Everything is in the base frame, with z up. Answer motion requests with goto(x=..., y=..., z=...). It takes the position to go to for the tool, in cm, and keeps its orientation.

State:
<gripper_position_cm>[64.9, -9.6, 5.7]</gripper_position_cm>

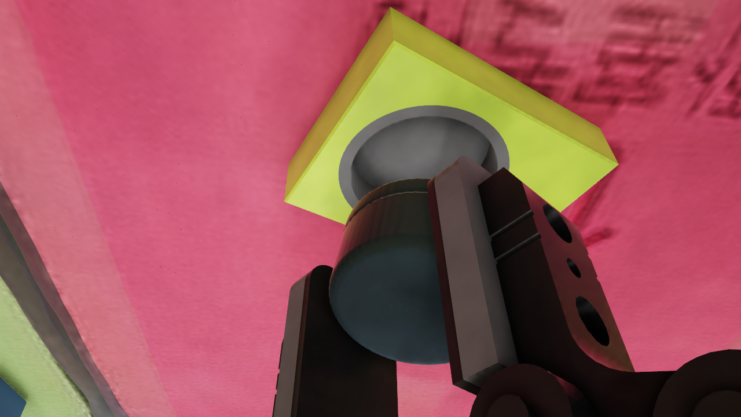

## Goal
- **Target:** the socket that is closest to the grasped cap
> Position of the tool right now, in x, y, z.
[64.9, -9.6, 5.7]
